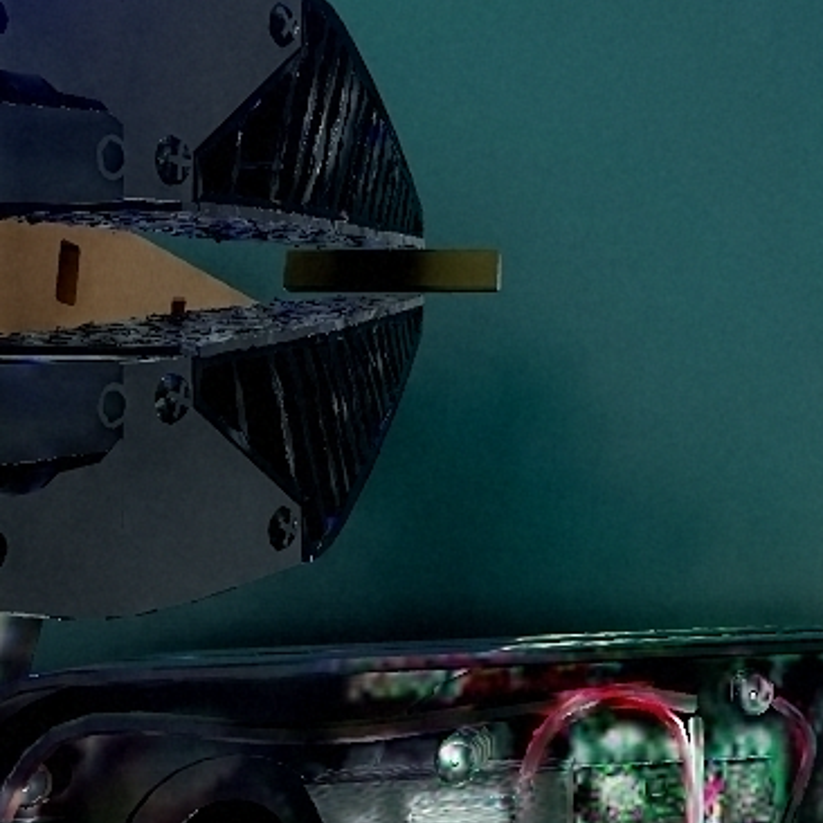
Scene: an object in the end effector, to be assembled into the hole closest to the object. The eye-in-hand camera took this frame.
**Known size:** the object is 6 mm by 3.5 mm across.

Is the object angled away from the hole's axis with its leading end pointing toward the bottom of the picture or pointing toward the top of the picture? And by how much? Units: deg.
0°
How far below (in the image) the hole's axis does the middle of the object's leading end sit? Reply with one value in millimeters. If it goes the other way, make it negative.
0
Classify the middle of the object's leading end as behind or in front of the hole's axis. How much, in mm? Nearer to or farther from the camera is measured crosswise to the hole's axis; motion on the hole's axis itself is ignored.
3 mm in front
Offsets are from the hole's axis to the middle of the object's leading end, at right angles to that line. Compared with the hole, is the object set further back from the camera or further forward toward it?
Further forward
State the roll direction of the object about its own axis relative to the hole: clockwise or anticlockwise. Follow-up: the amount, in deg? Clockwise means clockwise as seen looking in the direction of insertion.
0°
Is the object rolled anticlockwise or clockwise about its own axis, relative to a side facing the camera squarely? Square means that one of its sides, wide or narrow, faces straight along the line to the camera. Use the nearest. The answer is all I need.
clockwise
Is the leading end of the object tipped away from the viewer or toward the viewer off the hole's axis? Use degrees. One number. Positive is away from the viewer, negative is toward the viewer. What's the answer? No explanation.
0
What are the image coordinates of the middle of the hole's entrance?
[68, 272]
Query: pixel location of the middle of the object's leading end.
[286, 271]
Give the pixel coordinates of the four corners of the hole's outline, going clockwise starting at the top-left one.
[60, 237], [80, 246], [75, 307], [54, 299]
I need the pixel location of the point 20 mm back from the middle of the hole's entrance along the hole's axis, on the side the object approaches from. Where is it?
[214, 273]
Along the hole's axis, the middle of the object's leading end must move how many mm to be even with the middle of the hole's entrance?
31 mm
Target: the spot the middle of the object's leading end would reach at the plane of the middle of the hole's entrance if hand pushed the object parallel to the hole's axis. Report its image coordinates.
[57, 270]
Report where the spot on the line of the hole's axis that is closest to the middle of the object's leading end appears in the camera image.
[293, 273]
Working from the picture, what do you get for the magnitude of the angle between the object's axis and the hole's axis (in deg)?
0
